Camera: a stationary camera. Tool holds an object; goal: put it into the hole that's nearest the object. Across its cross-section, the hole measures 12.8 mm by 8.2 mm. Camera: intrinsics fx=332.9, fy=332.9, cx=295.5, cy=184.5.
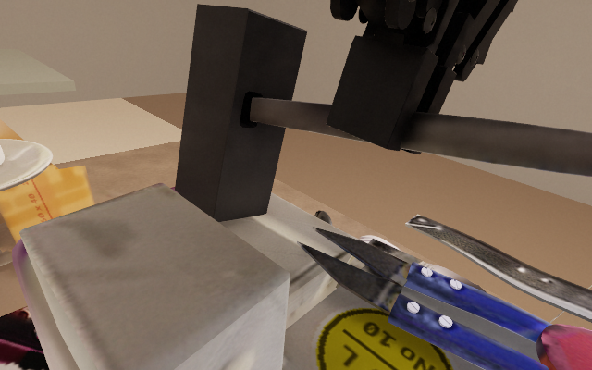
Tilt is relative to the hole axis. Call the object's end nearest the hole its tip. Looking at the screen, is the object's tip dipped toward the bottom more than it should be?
Yes
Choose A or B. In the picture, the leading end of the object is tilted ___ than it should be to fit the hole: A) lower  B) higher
A
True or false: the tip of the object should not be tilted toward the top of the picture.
False
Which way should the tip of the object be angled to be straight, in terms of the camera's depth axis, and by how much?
Away from the camera, 3°
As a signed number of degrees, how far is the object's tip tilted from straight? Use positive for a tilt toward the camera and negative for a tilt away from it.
+3°
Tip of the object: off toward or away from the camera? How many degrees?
Toward, 3°
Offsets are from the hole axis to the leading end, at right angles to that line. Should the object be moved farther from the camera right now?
Yes
